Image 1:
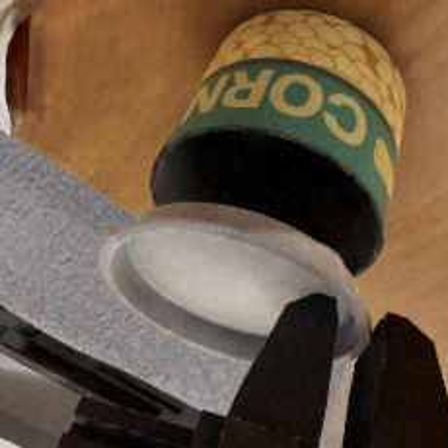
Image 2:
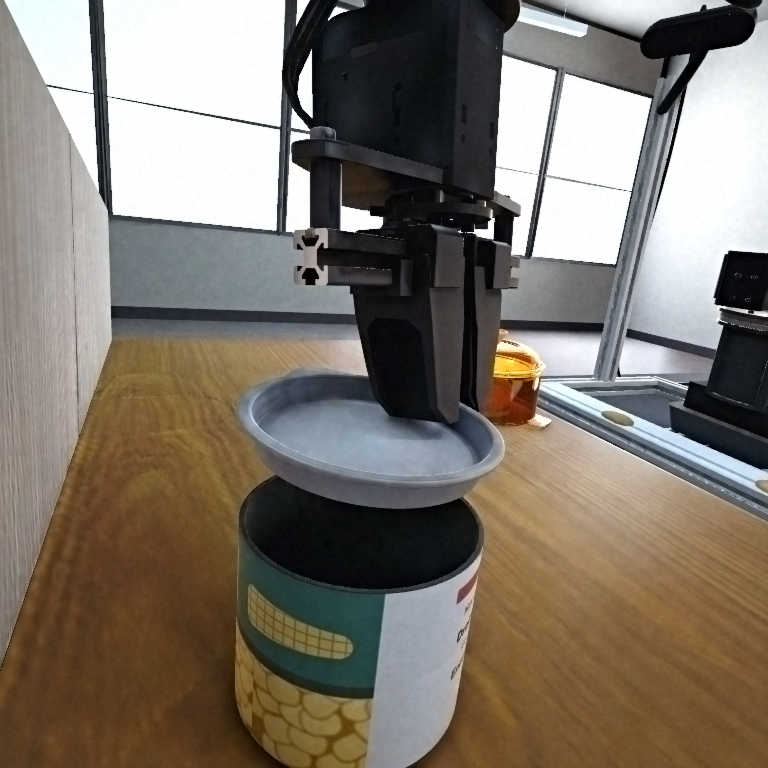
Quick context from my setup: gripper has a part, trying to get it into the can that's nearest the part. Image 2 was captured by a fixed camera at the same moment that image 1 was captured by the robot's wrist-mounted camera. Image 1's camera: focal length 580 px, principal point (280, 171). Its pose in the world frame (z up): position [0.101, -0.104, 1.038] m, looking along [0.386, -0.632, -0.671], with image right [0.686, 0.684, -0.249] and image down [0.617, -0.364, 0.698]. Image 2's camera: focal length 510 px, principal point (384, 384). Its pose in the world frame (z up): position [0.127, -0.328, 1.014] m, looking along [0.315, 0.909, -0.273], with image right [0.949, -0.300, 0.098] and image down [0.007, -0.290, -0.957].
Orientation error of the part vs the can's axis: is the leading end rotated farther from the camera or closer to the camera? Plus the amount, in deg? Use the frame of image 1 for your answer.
Closer, 4 degrees
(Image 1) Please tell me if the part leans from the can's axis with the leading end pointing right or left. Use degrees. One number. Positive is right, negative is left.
-1
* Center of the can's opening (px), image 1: (263, 218)
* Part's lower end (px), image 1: (240, 276)
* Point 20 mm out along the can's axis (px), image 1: (241, 279)
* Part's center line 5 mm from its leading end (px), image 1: (234, 294)
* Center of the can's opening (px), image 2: (363, 512)
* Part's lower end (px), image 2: (368, 445)
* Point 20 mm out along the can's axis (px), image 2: (370, 444)
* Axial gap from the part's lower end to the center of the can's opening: 19.6 mm
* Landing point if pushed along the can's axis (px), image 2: (362, 512)
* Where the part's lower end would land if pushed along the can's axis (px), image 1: (262, 217)
